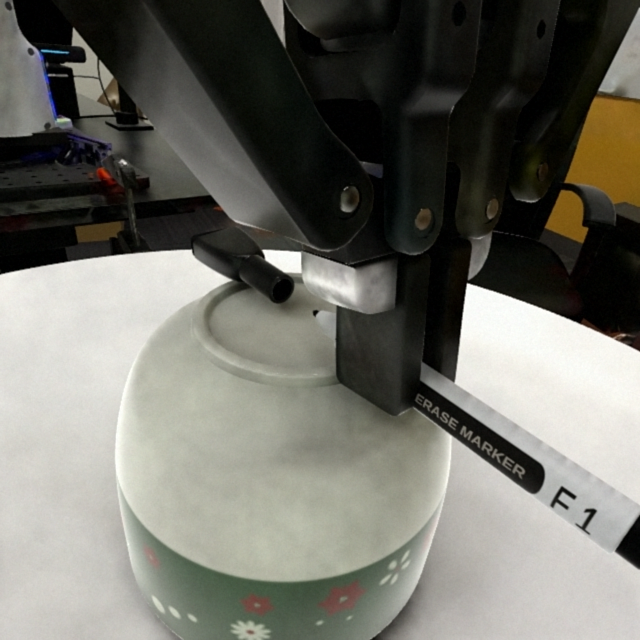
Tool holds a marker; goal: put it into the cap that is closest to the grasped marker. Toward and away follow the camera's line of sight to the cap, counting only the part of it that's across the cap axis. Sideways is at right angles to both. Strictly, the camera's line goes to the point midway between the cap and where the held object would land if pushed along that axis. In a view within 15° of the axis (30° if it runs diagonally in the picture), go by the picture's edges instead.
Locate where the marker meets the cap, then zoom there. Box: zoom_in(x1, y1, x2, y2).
zoom_in(230, 210, 350, 330)
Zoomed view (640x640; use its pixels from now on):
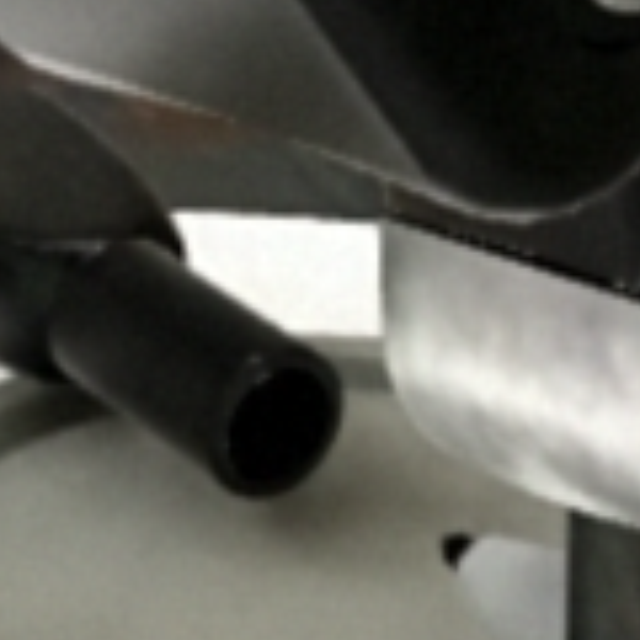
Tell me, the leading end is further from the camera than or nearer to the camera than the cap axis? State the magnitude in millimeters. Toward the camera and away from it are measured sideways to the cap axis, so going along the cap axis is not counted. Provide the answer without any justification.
Nearer, 2.5 mm
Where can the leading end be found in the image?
[439, 536]
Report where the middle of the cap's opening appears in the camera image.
[279, 425]
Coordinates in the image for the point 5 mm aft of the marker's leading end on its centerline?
[496, 577]
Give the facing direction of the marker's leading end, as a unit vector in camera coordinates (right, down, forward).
[-0.62, -0.44, 0.65]
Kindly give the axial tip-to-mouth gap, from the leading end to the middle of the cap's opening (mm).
17.7 mm
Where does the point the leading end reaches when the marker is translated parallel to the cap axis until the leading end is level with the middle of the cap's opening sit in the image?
[254, 407]
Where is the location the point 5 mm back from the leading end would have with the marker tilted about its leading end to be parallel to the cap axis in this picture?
[497, 577]
